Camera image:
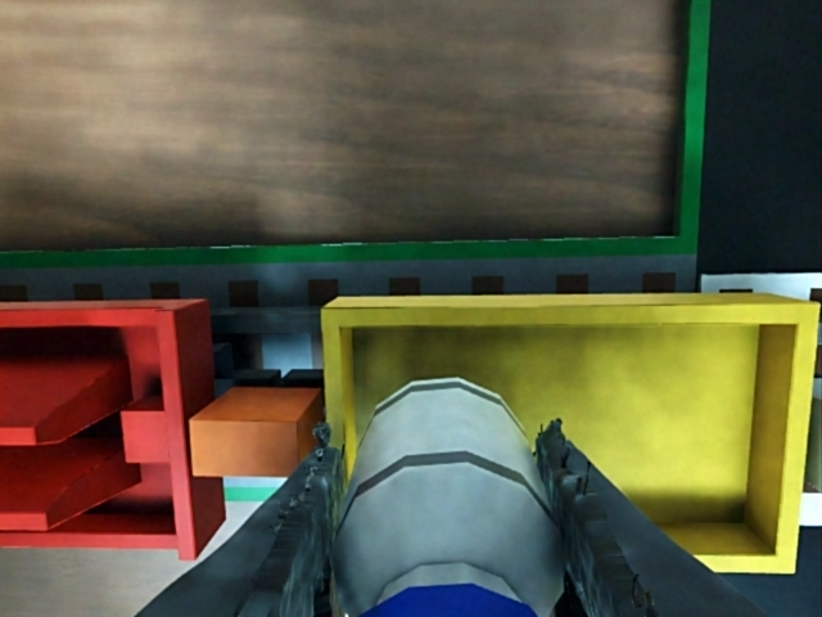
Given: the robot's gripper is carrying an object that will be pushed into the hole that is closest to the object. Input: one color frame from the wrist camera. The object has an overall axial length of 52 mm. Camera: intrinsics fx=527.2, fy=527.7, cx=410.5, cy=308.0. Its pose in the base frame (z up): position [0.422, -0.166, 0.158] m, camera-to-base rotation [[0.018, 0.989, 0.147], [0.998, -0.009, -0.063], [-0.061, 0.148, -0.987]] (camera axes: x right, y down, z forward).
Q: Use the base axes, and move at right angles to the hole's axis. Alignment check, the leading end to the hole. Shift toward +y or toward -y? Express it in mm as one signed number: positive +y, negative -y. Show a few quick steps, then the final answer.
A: Move to the right ≈ 23.1 mm, along [-0.25, 0.97, 0.00]
Move away from the viewer ≈ 5.4 mm, along [0.97, 0.25, 0.00]
y: 23.1 × 0.97 + 5.4 × 0.25 = 23.8 mm
So: +23.8

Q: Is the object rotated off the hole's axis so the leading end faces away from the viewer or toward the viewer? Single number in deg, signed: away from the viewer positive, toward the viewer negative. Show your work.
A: If it were straight, the object would be seen about 24° from end-on
It's seen about 31° from end-on
Its rear end leans 31 - 24 = 7° away from the viewer, so its leading end points toward the viewer
So: -7

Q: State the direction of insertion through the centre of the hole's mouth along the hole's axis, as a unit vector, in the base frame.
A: [0.00, 0.00, -1.00]

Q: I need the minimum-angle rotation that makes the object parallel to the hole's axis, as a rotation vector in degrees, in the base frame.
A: [1, -7, 0]

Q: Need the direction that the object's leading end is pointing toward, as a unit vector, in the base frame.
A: [-0.13, -0.02, -0.99]
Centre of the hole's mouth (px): x=560, y=442
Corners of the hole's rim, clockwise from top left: x=340, y=326, x=798, y=322, x=777, y=556, x=348, y=548
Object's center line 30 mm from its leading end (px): x=447, y=567
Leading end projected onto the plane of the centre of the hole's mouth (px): x=443, y=444
